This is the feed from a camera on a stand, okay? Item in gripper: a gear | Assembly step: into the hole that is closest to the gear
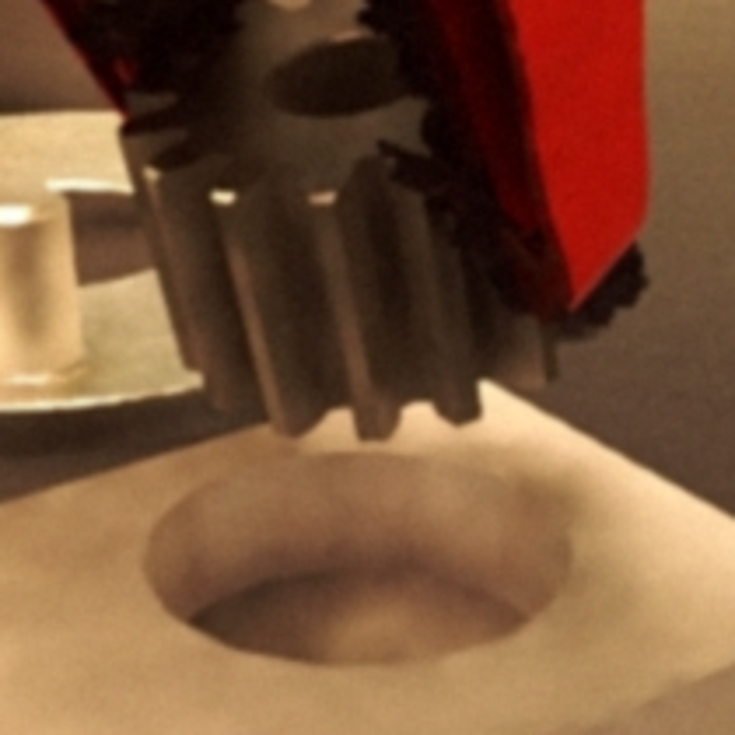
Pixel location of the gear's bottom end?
(395, 311)
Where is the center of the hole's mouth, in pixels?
(357, 548)
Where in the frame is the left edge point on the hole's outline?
(142, 549)
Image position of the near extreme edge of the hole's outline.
(356, 667)
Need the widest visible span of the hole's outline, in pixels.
428 px
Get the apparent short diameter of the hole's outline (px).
214 px
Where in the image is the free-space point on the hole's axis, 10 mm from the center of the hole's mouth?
(356, 460)
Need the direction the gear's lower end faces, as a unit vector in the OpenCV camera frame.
[0.16, 0.73, 0.67]
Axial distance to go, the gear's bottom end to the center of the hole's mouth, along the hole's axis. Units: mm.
23.9 mm
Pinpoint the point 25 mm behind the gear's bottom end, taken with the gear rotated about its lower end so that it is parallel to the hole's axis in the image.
(395, 51)
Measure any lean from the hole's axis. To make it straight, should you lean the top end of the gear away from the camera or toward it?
away
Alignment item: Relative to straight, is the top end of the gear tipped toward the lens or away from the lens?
The top end is tipped 10° toward the lens.
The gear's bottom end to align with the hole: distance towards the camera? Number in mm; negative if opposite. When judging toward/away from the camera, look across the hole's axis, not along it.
4.6
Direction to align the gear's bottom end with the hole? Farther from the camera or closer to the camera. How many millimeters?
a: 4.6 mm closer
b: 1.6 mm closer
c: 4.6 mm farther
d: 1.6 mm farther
a
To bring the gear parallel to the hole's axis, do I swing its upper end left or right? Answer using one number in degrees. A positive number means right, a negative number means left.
9
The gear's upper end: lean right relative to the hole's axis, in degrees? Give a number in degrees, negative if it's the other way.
-9
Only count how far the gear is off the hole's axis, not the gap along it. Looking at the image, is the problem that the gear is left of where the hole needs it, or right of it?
It's right of it.
